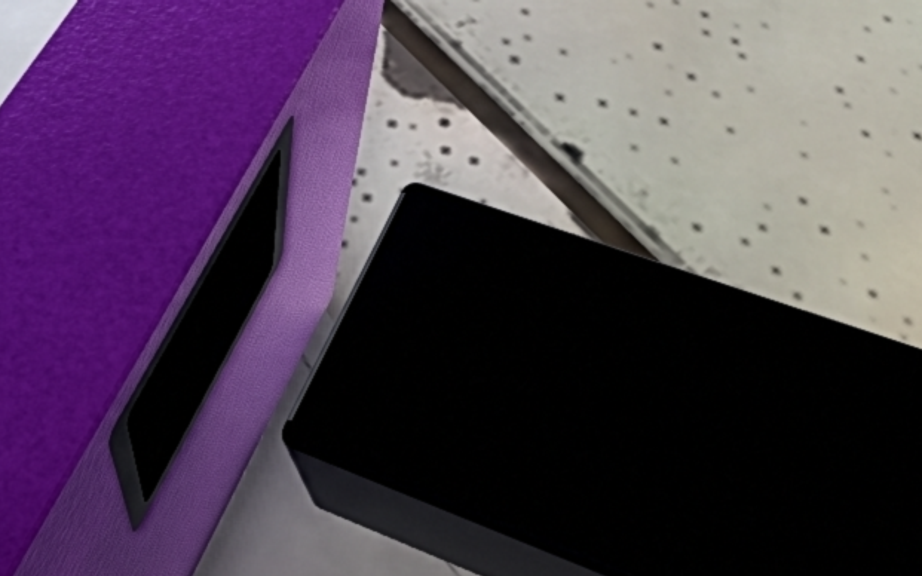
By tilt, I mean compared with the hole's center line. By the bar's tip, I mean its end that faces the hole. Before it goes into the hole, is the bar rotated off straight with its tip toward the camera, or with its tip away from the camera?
It's rotated with its tip away from the camera.
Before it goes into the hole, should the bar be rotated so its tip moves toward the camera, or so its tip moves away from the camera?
It should be rotated so its tip moves toward the camera.
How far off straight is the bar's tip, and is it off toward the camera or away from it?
10.2°, away from the camera
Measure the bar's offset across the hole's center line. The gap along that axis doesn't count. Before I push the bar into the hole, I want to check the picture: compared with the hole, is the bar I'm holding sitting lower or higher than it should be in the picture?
higher
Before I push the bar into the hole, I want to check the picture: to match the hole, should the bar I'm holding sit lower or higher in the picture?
lower
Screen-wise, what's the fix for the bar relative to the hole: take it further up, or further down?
Take it further down on the screen.
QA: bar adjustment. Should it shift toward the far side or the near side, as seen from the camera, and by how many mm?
Far side, 6 mm
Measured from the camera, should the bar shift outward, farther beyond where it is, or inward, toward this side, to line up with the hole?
Outward
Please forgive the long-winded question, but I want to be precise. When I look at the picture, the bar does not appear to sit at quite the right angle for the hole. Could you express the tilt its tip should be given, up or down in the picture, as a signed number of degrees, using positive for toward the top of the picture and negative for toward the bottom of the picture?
+2.1°
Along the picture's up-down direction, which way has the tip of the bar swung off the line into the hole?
Downward
